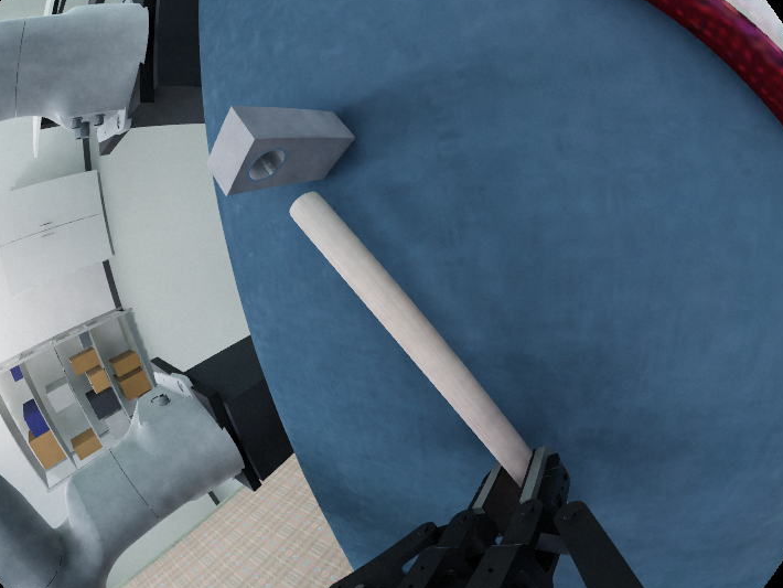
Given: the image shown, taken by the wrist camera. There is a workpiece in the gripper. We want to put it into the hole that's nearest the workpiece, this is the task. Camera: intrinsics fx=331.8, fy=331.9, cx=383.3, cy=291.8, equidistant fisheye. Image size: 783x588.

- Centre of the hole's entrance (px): (267, 165)
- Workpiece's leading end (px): (301, 201)
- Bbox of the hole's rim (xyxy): [249, 150, 284, 179]
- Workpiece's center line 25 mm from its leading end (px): (338, 246)
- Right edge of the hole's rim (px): (283, 153)
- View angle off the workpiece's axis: 69.8°
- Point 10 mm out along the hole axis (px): (279, 181)
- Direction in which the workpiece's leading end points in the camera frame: [-0.64, -0.77, -0.02]
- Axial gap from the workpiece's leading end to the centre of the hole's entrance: 20.0 mm
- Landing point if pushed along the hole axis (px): (277, 168)
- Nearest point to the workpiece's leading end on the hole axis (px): (291, 199)
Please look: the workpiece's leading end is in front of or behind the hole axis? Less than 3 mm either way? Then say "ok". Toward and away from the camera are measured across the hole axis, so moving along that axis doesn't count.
Behind
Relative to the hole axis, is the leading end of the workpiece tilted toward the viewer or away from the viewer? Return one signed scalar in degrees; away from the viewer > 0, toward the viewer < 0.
-3.1
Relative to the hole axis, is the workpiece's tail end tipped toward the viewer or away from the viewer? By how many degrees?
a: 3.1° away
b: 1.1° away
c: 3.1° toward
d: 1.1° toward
a
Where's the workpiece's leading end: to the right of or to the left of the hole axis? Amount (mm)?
Right, 2.8 mm
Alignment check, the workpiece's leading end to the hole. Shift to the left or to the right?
Left
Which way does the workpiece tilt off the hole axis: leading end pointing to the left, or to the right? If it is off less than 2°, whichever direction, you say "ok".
Left
